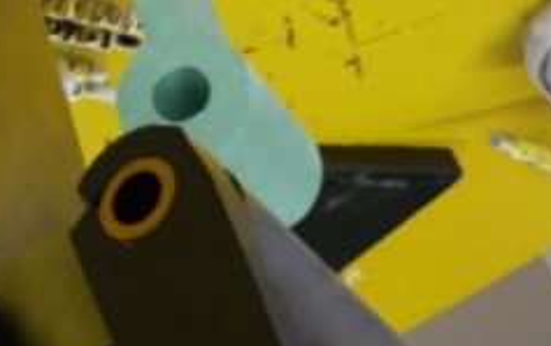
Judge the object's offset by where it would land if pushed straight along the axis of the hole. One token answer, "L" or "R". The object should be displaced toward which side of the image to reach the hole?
R
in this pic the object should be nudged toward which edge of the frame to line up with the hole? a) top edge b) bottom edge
a
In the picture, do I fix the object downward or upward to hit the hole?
Fix it upward in the picture.
